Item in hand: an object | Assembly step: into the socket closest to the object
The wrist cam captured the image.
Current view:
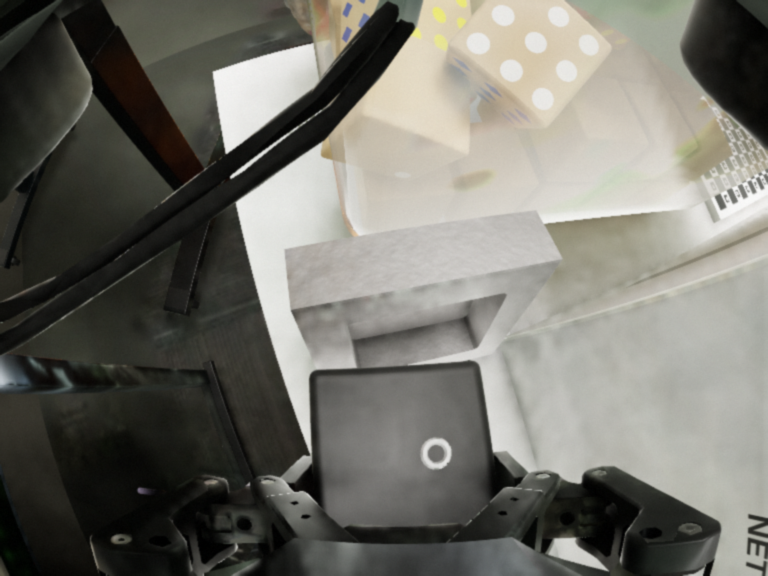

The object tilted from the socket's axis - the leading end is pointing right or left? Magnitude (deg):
8 degrees right
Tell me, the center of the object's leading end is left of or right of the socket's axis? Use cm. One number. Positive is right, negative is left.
-2.32
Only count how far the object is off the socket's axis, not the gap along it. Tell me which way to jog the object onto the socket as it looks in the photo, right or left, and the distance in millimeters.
Right, 23.2 millimeters
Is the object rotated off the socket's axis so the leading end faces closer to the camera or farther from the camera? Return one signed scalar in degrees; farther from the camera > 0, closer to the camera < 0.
-2
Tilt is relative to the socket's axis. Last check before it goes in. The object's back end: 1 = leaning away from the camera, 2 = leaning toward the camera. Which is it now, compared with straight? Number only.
1
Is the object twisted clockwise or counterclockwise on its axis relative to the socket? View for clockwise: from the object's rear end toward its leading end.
clockwise
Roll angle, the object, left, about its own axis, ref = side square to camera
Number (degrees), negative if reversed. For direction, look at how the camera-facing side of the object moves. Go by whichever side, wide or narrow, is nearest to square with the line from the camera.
-11
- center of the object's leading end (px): (388, 383)
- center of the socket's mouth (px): (424, 339)
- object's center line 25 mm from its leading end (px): (393, 432)
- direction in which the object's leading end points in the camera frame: [-0.10, -0.89, 0.45]
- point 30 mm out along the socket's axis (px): (440, 394)
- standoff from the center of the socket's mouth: 1.76 cm
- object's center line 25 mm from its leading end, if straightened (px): (400, 430)
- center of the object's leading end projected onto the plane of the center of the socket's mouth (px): (381, 351)
